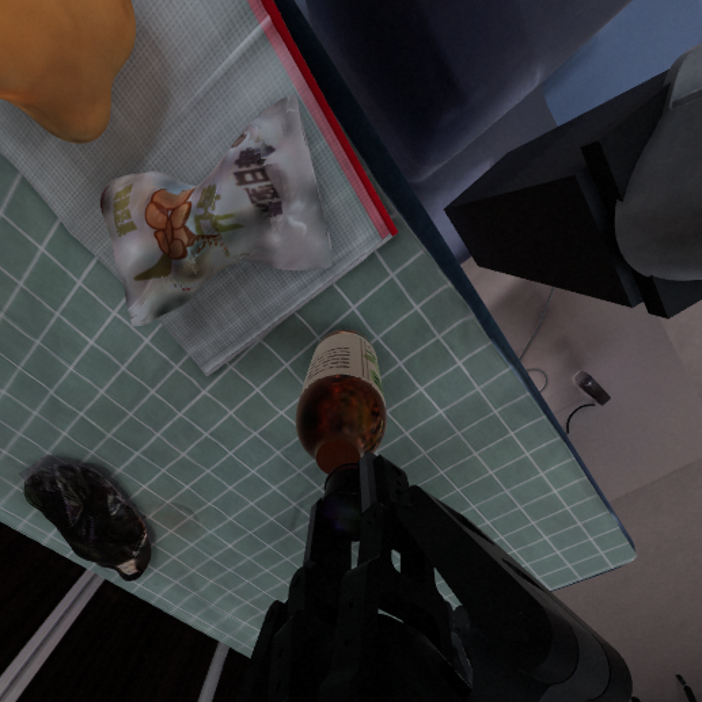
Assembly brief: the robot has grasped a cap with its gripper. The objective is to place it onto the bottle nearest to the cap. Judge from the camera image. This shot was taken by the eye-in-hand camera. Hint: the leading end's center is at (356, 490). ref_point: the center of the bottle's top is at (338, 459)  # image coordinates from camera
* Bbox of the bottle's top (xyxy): [315, 440, 360, 476]
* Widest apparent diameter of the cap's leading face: 64 px
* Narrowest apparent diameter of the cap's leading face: 52 px
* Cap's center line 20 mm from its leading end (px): (350, 516)
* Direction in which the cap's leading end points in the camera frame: [0.18, -0.38, 0.91]
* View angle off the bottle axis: 38°
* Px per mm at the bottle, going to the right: 1.7
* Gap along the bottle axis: 22.7 mm
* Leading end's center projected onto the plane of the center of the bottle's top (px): (355, 462)
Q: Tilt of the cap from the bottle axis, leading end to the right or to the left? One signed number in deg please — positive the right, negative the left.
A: 8
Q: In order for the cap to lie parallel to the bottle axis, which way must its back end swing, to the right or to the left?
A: Right
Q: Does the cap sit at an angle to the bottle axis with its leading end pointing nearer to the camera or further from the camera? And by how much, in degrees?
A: Further, 6°
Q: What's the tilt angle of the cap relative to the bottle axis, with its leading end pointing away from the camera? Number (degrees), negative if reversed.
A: 6
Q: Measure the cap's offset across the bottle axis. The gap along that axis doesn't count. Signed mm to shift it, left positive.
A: 10.4 mm
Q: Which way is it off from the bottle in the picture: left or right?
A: Right
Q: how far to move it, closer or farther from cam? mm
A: closer, 2.0 mm
